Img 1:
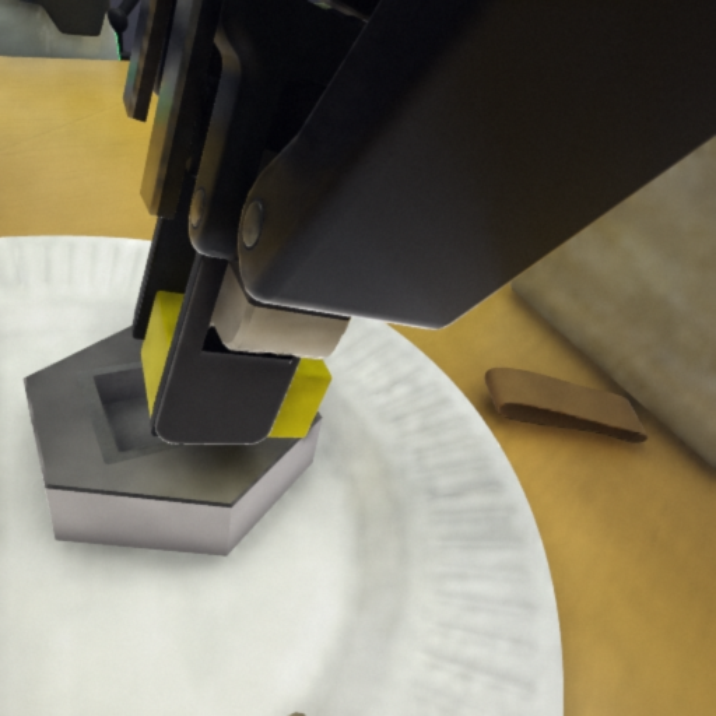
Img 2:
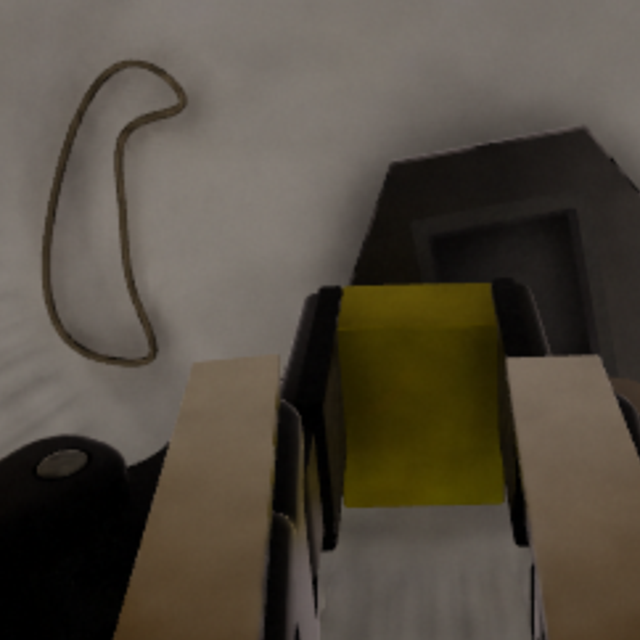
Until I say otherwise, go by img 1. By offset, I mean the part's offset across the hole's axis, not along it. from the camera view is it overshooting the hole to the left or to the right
to the right
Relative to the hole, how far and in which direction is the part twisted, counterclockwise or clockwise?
It's twisted 9.3° clockwise.
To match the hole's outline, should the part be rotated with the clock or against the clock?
against
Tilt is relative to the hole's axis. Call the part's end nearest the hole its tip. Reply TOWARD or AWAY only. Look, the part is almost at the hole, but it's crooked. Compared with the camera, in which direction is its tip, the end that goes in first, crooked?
TOWARD
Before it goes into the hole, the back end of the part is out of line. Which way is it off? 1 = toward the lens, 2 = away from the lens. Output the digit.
2
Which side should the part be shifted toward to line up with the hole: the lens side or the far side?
the far side
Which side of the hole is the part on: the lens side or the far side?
the lens side
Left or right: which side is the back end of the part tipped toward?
Right
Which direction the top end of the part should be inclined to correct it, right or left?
It should be inclined to the left.
